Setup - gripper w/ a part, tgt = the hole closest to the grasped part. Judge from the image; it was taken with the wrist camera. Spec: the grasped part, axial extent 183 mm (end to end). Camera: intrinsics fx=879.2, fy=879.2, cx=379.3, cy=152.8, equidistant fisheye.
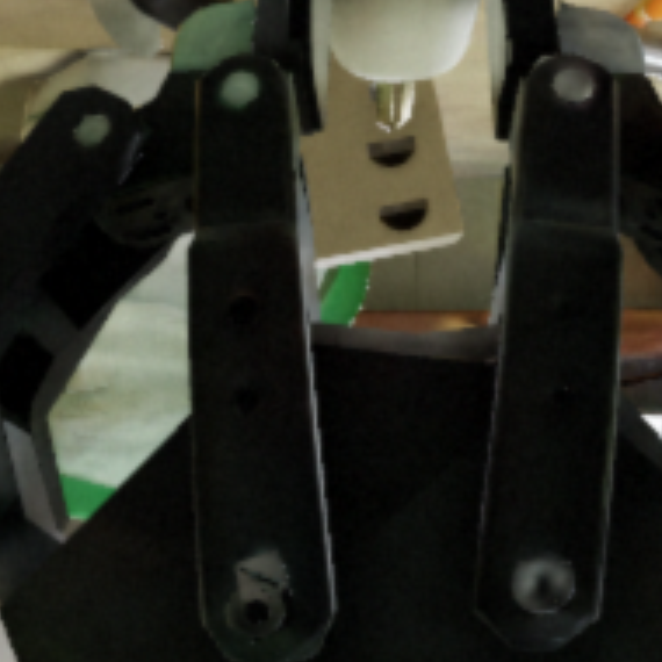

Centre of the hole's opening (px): [393, 153]
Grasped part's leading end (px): [394, 128]
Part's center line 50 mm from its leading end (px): [397, 71]
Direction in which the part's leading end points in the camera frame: [0.00, 0.24, 0.97]
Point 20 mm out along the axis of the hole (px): [392, 140]

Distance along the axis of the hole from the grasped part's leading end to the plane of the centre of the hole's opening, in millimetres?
Unclear when looking along the axis: about 14 to 43 mm. A side view would settle it.
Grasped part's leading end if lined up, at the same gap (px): [392, 140]
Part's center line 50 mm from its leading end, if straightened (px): [393, 84]
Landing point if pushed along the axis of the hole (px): [394, 142]

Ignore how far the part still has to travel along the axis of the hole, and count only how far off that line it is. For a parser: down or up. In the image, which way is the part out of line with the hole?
up

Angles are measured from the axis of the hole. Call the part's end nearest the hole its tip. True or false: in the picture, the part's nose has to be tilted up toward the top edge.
True

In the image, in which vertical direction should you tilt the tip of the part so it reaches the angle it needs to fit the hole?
Up

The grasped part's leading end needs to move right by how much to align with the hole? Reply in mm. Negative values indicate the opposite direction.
-0.4
